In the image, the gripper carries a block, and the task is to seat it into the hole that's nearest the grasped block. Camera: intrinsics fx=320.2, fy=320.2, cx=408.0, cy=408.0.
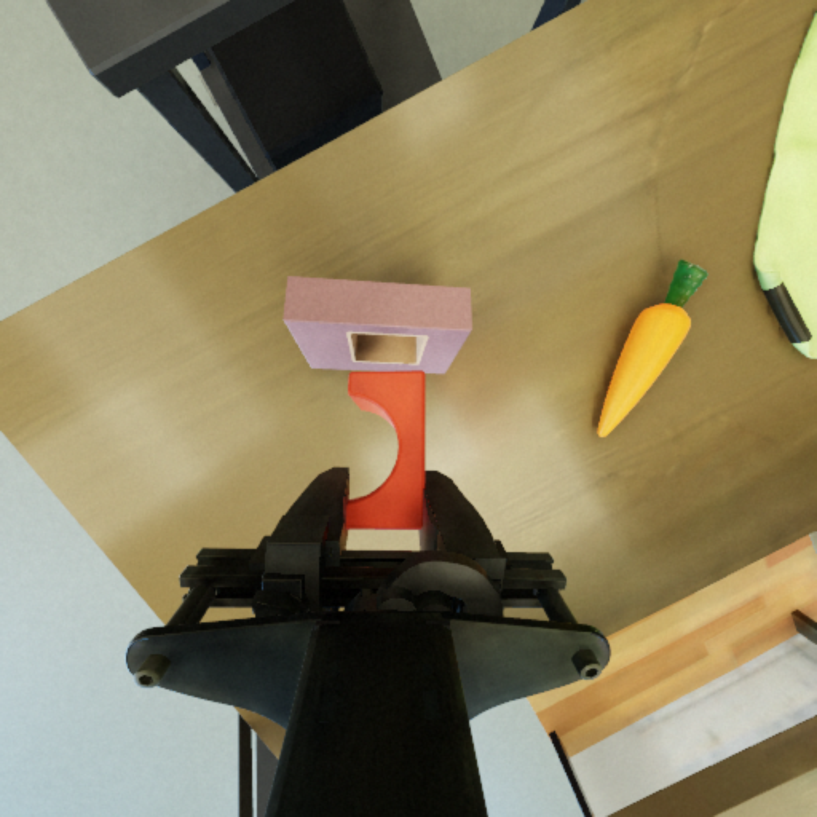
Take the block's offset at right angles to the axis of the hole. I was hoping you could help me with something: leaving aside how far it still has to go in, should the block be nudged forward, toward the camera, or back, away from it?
back
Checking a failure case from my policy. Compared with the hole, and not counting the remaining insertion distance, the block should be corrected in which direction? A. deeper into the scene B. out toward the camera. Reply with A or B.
A
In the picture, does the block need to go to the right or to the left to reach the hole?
It needs to go to the left.
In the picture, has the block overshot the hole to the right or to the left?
It has overshot to the right.
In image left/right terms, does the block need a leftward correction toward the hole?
Yes
